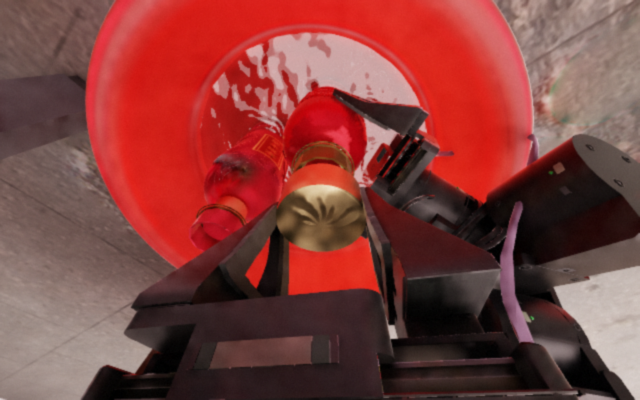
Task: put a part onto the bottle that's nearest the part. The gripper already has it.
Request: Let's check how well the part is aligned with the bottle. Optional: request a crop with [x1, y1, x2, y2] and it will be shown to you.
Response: [280, 130, 400, 250]
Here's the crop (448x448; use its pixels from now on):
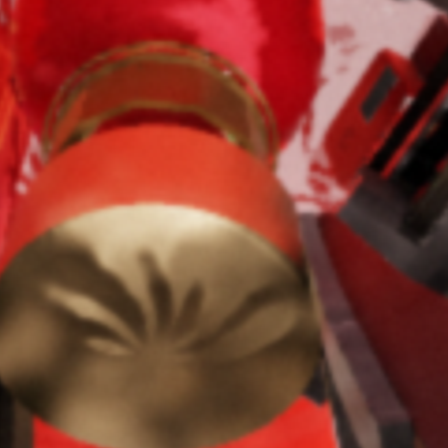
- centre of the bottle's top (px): (156, 206)
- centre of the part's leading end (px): (157, 253)
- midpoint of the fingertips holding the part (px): (157, 269)
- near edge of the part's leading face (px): (164, 123)
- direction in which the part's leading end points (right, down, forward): [0.03, -0.61, 0.79]
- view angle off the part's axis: 37°
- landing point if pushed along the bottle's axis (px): (160, 196)
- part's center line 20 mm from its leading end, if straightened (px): (152, 330)
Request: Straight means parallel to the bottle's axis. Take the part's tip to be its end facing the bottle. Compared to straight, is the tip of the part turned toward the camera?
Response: Yes
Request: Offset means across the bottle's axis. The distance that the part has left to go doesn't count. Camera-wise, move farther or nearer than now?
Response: Farther
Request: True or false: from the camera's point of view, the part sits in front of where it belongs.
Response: True
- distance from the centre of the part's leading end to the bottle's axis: 2.1 mm
